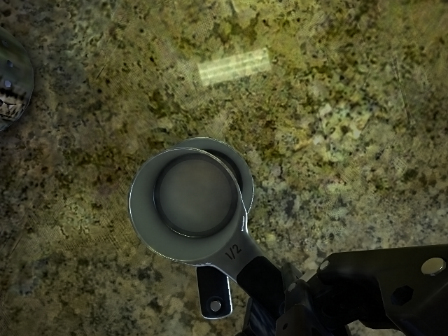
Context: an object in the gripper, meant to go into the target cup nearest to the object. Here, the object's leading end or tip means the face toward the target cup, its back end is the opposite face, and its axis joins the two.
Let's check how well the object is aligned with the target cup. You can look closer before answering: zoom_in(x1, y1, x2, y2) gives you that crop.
zoom_in(110, 80, 320, 290)
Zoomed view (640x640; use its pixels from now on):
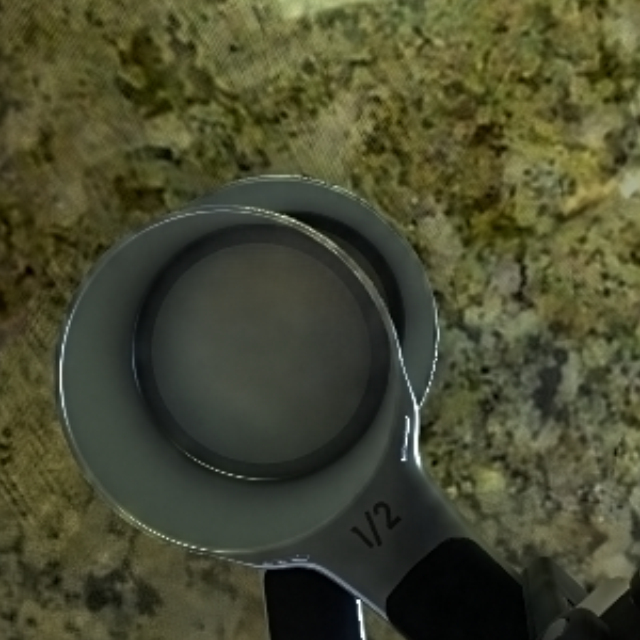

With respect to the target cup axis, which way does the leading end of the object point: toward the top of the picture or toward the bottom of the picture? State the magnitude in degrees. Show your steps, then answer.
Leading end at [260, 353]
30 mm back along its center line: [229, 379]
If it were straight, that would be at [241, 368]
The difference has a component of 10.7 px toward the bottom of the picture
At about 4.81 px/mm, that's 10.7 / 4.81 = 2.2 mm
Its back end leans asin(2.2 / 30) = 4° that way, so its leading end points toward the top of the picture
Answer: Up, 4 deg

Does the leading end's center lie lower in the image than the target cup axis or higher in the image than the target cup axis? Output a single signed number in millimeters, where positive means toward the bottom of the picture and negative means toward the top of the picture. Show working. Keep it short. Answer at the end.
Leading end at [260, 353], target cup at [278, 333]
Gap along the axis ≈ 15.1 mm
Pushed straight in, it lands at [267, 347]
Its miss has a component of 14.2 px toward the bottom of the picture
Scale that way ≈ 3.69 px/mm
Offset = 14.2 / 3.69 = 3.8 mm
Answer: 3.8
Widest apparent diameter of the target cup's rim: 310 px
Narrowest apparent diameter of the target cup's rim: 304 px
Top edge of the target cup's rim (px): [278, 178]
